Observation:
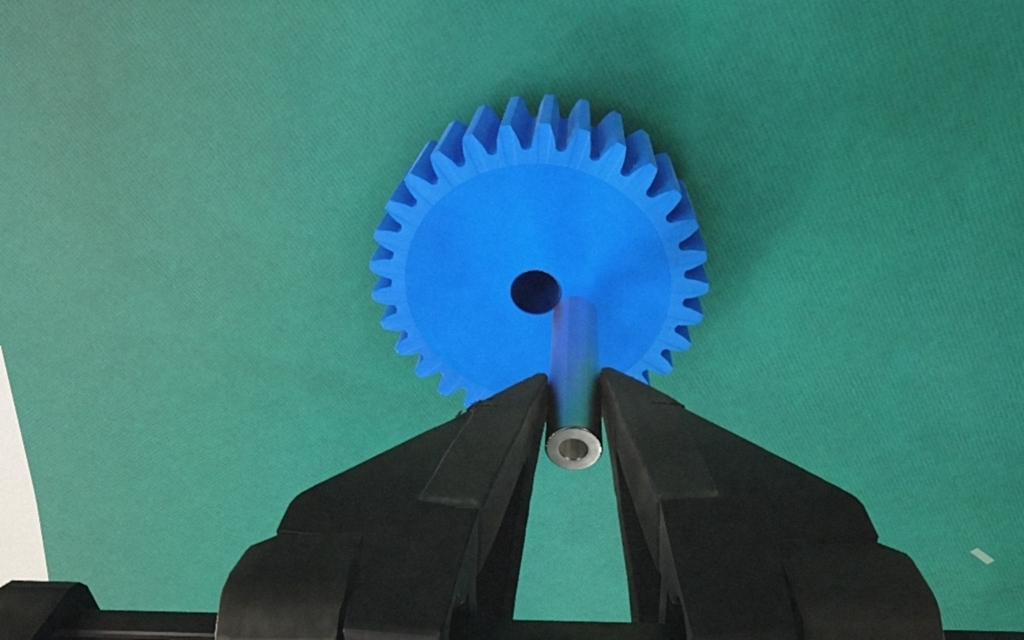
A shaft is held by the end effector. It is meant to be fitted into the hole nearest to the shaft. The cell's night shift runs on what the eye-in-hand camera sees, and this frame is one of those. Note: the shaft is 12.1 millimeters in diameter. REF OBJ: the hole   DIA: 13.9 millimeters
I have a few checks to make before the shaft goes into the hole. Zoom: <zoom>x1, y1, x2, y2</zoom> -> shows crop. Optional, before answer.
<zoom>440, 230, 680, 470</zoom>
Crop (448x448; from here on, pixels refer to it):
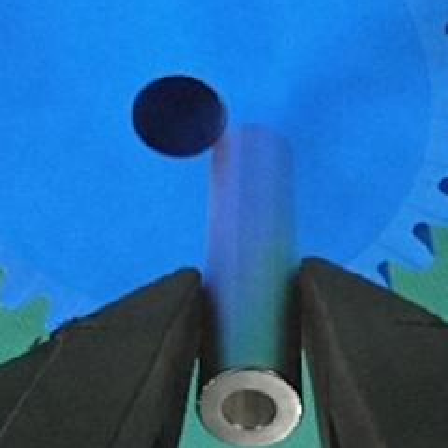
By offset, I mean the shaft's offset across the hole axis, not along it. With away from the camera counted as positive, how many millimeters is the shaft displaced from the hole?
-1.2 mm
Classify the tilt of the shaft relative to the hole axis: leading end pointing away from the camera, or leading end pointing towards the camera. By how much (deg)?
towards, 1.3°
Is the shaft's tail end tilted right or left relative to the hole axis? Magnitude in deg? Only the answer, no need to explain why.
right, 0.3°
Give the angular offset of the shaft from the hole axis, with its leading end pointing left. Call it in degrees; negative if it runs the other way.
+0.3
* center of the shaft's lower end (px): (252, 157)
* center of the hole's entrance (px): (179, 116)
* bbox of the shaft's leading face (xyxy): [211, 121, 294, 192]
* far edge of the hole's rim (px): (176, 155)
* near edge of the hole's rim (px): (181, 76)
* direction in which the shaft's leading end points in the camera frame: [0.08, -0.53, 0.84]
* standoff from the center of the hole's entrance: 13.0 mm
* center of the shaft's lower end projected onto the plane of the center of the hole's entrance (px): (253, 114)
